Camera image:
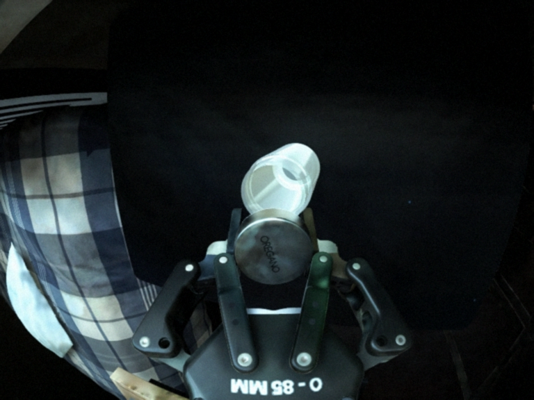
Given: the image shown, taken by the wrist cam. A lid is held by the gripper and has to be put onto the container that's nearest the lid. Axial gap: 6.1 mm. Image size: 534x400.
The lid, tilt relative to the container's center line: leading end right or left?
Left
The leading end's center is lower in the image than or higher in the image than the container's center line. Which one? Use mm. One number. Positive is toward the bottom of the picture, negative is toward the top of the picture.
27.3
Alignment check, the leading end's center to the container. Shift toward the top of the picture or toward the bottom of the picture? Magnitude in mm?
Up, 27.3 mm
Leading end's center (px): [272, 241]
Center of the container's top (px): [272, 194]
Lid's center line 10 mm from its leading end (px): [273, 251]
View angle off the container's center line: 22 deg
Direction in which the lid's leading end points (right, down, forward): [0.00, -0.37, 0.93]
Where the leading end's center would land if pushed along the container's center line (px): [275, 237]
